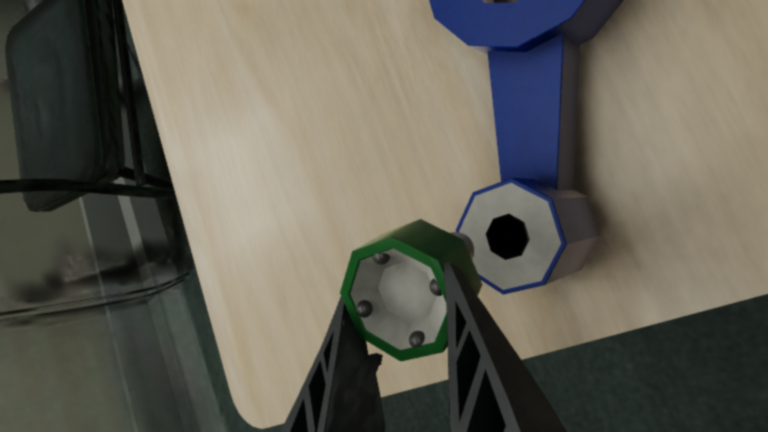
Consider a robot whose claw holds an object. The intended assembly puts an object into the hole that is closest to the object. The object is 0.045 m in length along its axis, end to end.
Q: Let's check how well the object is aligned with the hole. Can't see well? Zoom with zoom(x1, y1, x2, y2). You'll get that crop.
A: zoom(350, 130, 580, 360)
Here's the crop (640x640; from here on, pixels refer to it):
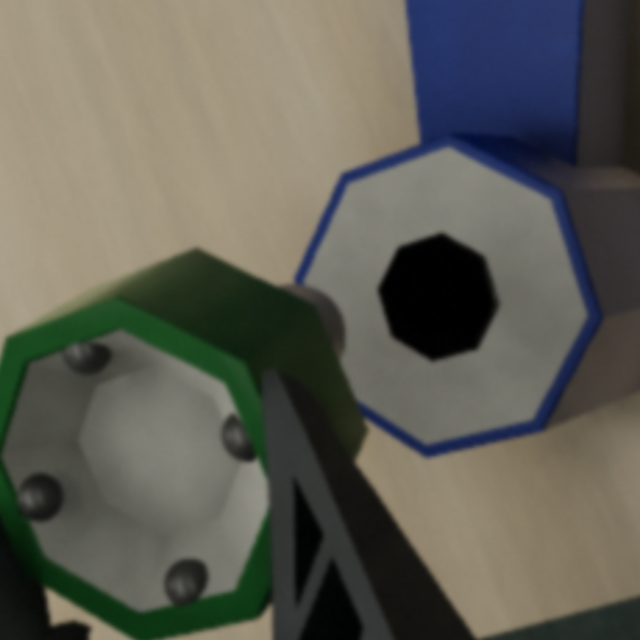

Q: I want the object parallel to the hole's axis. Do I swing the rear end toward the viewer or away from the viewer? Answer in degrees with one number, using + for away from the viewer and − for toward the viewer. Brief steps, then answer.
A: Leading end at (304, 325)
30 mm back along its center line: (197, 416)
If it were straight, that would be at (154, 352)
The difference has a component of 26.3 px toward the viewer
At about 8.61 px/mm, that's 26.3 / 8.61 = 3.1 mm
Its rear end leans asin(3.1 / 30) = 6° that way, so its leading end points away from the viewer
Final answer: +6

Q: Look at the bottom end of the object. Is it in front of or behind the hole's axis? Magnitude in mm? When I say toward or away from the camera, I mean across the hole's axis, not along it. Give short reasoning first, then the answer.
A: Leading end at (304, 325), hole at (436, 297)
Gap along the axis ≈ 16.8 mm
Pushed straight in, it lands at (371, 314)
Its miss has a component of 67.9 px away from the viewer
Scale that way ≈ 7.66 px/mm
Offset = 67.9 / 7.66 = 8.9 mm
Final answer: 8.9 mm behind

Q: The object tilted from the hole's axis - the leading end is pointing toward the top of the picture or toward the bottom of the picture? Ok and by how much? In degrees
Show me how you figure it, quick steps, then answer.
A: Leading end at (304, 325)
30 mm back along its center line: (197, 416)
If it were straight, that would be at (154, 352)
The difference has a component of 70.4 px toward the bottom of the picture
At about 10.49 px/mm, that's 70.4 / 10.49 = 6.7 mm
Its rear end leans asin(6.7 / 30) = 13° that way, so its leading end points toward the top of the picture
Final answer: 13° up

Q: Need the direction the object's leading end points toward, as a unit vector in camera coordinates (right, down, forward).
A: [0.46, -0.24, 0.85]

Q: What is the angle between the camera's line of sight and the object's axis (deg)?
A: 26

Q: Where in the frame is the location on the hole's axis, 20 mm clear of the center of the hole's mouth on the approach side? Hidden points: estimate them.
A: (360, 310)

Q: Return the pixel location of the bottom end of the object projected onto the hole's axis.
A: (374, 308)
